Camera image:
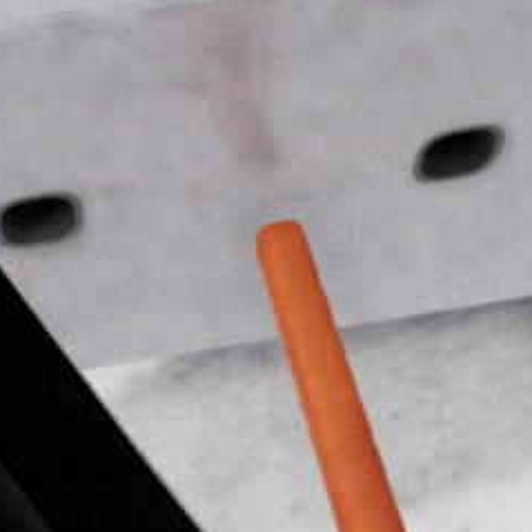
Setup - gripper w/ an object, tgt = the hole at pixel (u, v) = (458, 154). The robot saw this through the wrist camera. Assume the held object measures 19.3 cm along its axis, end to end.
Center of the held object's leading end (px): [275, 229]
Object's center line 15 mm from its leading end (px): [320, 370]
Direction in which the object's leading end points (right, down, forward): [-0.25, -0.92, 0.29]
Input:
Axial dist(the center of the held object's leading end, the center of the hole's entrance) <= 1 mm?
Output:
No
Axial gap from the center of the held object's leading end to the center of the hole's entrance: 4 mm
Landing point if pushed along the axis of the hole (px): [265, 190]
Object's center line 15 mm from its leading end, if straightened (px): [310, 366]
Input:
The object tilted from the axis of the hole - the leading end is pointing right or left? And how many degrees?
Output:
Left, 3°
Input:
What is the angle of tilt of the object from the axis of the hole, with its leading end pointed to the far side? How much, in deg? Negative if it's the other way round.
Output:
-6
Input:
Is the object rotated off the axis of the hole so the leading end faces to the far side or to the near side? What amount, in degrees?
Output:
Near side, 6°
